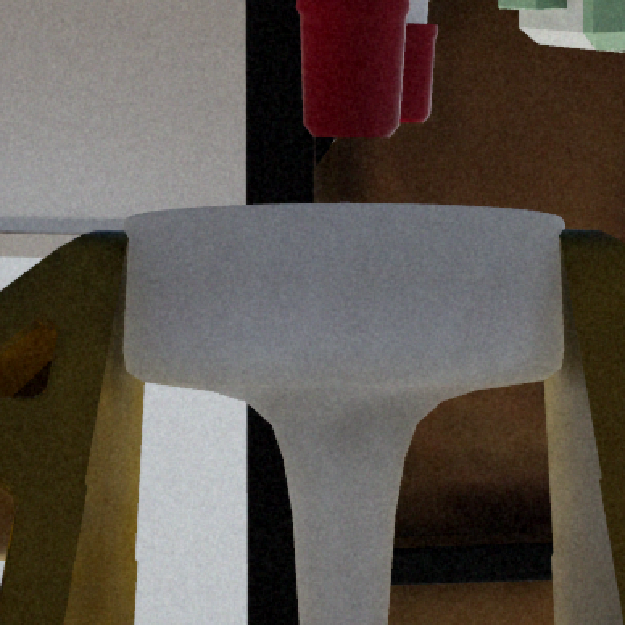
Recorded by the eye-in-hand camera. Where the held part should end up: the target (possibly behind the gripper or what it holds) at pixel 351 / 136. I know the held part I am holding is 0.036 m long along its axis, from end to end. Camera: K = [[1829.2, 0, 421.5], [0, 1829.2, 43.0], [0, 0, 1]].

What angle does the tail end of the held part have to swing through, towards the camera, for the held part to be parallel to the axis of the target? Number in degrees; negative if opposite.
-8
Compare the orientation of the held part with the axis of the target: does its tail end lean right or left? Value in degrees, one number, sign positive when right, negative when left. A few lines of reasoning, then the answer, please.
Leading end at (344,221)
20 mm back along its center line: (344,502)
If it were straight, that would be at (340,495)
The difference has a component of 3.5 px right
At about 13.87 px/mm, that's 3.5 / 13.87 = 0.3 mm
Its tail end leans asin(0.3 / 20) = 1° that way, so its leading end points left
=> 1
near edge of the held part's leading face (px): (344,202)
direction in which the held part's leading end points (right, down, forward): [0.00, -0.99, 0.17]
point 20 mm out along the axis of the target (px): (347,406)
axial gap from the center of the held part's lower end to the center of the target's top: 6.2 mm
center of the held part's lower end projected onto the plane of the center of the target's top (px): (346,137)
